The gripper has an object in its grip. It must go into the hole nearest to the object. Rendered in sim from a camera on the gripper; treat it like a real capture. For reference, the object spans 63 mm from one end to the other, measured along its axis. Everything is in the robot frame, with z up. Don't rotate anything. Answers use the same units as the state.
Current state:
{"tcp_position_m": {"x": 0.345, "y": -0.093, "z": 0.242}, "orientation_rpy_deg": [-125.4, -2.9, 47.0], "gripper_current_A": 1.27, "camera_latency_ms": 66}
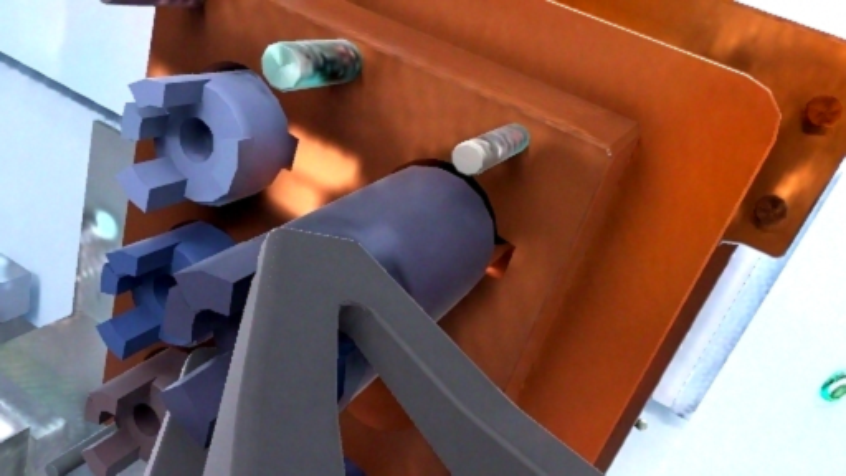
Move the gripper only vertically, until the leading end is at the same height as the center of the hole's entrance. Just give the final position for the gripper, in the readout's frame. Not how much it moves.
{"x": 0.345, "y": -0.093, "z": 0.236}

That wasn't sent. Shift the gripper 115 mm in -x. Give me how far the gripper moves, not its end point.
{"x": -0.115, "y": 0.000, "z": 0.000}
